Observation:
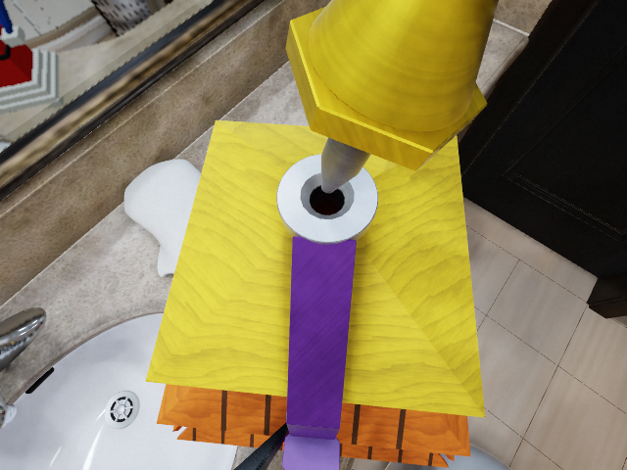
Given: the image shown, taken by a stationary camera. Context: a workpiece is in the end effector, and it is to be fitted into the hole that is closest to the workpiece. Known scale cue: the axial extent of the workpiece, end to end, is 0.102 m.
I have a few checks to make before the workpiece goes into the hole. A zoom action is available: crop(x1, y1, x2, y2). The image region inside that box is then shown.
crop(240, 70, 420, 250)
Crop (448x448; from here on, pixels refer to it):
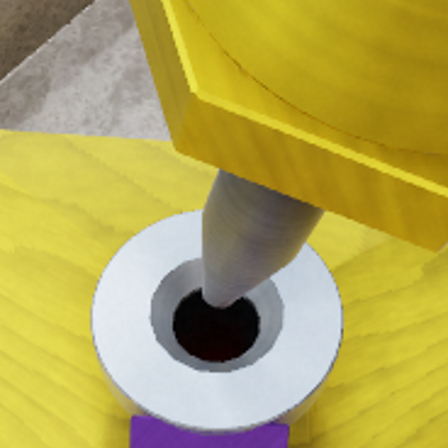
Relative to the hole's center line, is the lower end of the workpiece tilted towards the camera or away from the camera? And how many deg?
Towards, 2 degrees
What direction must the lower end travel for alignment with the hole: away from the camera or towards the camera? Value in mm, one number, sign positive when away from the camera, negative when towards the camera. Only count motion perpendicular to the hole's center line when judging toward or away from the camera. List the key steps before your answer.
Lower end at (218, 293), hole at (216, 312)
Gap along the axis ≈ 7.5 mm
Pushed straight in, it lands at (216, 326)
Its miss has a component of 14.5 px towards the camera
Scale that way ≈ 7.47 px/mm
Offset = 14.5 / 7.47 = 1.9 mm
Answer: 1.9
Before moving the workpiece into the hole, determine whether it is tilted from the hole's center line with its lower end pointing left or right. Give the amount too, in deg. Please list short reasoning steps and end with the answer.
Lower end at (218, 293)
30 mm back along its center line: (329, 79)
If it were straight, that would be at (230, 76)
The difference has a component of 100.6 px right
At about 13.81 px/mm, that's 100.6 / 13.81 = 7.3 mm
Its tail end leans asin(7.3 / 30) = 14° that way, so its lower end points left
Answer: Left, 14 degrees
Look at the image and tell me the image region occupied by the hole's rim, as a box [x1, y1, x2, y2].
[155, 259, 278, 367]
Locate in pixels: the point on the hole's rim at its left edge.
(154, 309)
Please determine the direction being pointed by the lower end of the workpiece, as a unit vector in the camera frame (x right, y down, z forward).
[-0.23, 0.38, 0.89]
